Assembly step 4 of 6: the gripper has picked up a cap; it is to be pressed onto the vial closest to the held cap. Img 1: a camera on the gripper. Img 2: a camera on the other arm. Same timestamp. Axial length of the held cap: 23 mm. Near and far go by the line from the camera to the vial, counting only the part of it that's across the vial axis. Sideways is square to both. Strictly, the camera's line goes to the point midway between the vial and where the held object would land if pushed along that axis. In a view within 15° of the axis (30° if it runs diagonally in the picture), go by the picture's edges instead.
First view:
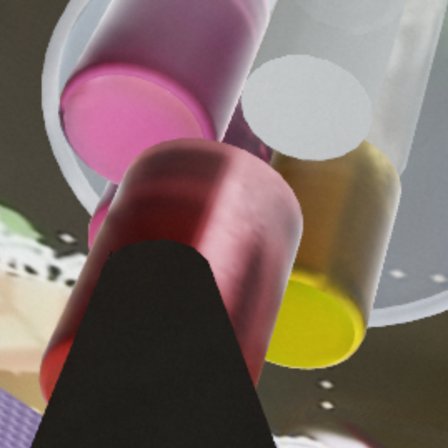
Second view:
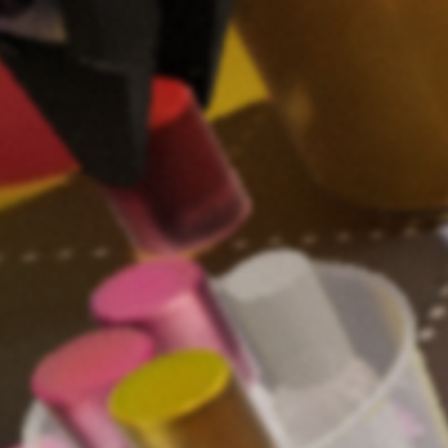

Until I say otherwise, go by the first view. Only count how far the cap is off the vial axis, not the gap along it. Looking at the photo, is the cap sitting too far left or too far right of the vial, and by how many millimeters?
Too far left, 5 mm
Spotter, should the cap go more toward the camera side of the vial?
Yes
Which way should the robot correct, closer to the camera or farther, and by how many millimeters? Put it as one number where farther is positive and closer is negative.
-3 mm
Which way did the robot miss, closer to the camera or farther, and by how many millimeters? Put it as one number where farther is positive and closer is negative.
+3 mm
